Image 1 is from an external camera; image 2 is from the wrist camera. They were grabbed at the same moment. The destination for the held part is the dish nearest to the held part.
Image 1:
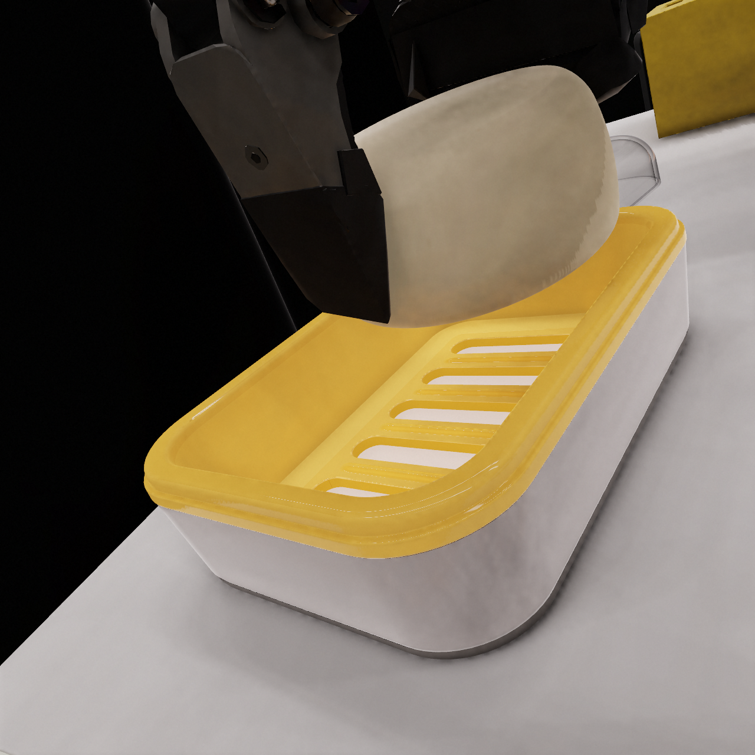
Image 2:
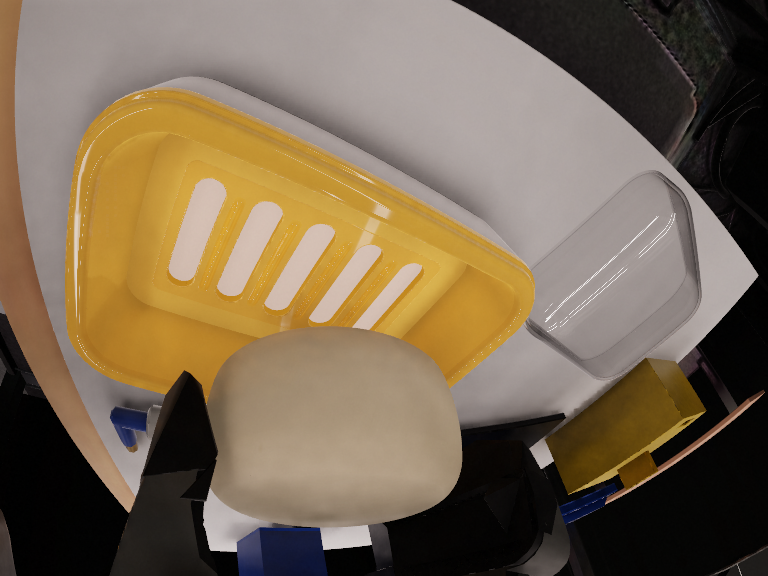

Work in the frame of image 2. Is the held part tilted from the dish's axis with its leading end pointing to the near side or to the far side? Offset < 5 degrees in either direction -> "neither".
neither
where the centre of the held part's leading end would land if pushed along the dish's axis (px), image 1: [486, 291]
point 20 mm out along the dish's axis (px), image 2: [304, 404]
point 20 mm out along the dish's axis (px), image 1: [394, 243]
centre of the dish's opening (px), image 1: [422, 321]
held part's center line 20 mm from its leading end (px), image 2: [332, 460]
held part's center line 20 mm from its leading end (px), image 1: [448, 177]
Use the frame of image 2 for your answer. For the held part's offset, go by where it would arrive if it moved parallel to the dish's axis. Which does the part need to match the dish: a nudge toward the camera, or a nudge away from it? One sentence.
It needs a nudge toward the camera.
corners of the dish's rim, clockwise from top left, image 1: [137, 458], [417, 246], [669, 202], [435, 509]
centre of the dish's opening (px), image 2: [299, 339]
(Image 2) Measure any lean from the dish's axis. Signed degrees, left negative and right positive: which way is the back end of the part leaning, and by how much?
-5.7°
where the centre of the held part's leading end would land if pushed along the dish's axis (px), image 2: [326, 370]
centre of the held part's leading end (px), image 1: [475, 257]
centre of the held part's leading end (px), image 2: [330, 396]
